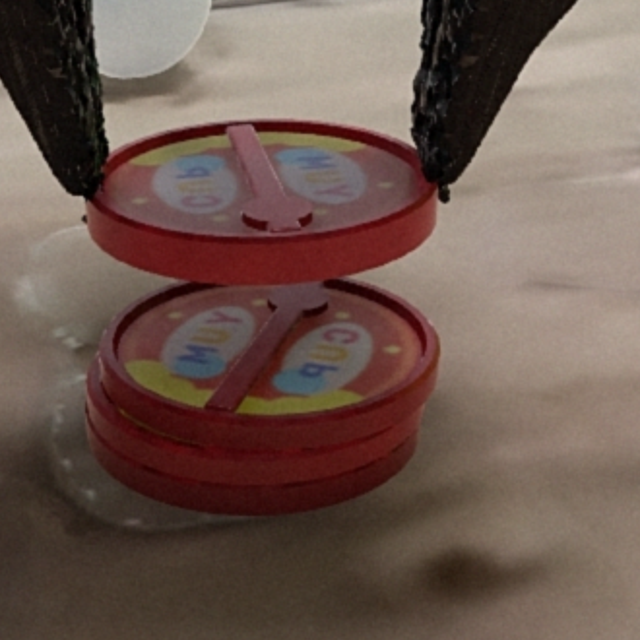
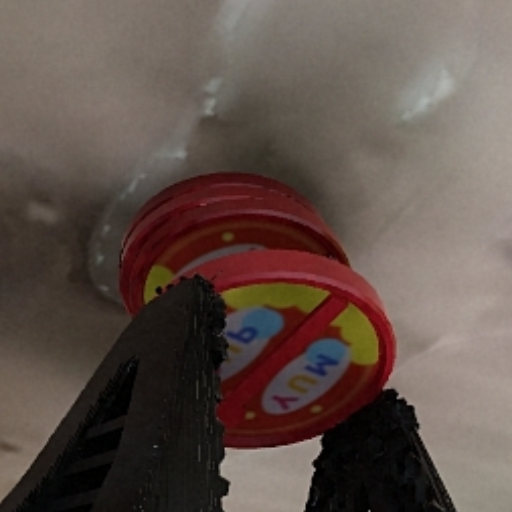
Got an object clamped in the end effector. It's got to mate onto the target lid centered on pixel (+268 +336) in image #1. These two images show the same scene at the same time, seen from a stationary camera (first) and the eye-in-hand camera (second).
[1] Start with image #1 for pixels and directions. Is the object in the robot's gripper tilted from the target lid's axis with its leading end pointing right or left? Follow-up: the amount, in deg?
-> right, 0.6 degrees

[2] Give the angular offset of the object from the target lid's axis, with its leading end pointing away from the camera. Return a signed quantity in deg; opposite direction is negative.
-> -0.7

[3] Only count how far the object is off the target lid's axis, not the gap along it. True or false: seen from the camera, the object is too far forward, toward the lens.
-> False

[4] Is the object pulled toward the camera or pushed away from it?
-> pushed
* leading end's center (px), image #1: (261, 214)
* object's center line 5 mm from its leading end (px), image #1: (260, 181)
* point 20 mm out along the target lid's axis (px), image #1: (268, 208)
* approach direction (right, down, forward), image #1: [0.02, 0.86, 0.51]
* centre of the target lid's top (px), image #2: (243, 300)
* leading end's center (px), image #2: (262, 347)
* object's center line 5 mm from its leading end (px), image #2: (265, 367)
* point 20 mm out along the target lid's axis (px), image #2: (250, 373)
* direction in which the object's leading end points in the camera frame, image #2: [-0.10, -0.58, 0.81]
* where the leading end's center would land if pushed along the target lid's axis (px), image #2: (255, 286)
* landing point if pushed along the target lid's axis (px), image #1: (261, 321)

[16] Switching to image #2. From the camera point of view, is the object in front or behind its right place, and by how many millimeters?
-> In front, 3.9 mm

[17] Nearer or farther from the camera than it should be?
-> nearer
